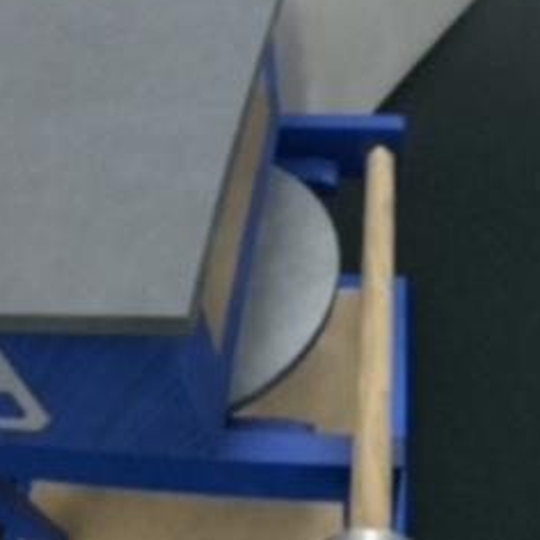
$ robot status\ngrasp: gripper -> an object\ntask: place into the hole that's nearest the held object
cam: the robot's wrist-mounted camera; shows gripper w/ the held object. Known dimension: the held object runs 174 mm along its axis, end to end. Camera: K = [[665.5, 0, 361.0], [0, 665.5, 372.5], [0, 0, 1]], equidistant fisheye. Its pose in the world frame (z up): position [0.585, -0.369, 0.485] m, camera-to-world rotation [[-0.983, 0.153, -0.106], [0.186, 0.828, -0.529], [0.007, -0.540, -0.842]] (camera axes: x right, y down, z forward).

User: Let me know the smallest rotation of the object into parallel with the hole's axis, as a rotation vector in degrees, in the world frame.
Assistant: [-7, 1, 0]

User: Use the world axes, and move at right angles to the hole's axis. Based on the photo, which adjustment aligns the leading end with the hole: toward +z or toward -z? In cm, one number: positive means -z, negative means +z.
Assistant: +0.44

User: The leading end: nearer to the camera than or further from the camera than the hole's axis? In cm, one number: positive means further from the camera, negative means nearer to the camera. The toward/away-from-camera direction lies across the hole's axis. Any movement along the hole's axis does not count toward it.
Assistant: -0.44

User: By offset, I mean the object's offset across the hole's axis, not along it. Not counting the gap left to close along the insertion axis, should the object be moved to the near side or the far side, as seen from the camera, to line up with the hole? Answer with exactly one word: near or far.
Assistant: far

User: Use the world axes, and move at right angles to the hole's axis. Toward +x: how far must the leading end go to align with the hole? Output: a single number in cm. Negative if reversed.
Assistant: +0.31

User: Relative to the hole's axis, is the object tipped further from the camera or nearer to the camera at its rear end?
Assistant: nearer

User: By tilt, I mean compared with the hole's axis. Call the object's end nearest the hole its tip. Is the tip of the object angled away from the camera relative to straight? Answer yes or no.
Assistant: yes

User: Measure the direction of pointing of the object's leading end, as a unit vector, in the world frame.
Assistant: [-0.22, -0.97, -0.11]

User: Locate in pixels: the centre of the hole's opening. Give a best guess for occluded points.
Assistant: [370, 154]

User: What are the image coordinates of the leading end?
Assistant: [380, 150]

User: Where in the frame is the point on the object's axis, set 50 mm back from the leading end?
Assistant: [378, 246]

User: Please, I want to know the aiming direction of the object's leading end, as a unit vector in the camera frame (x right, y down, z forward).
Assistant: [0.03, -0.78, 0.63]

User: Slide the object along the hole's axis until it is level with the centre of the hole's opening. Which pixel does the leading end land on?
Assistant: [380, 144]
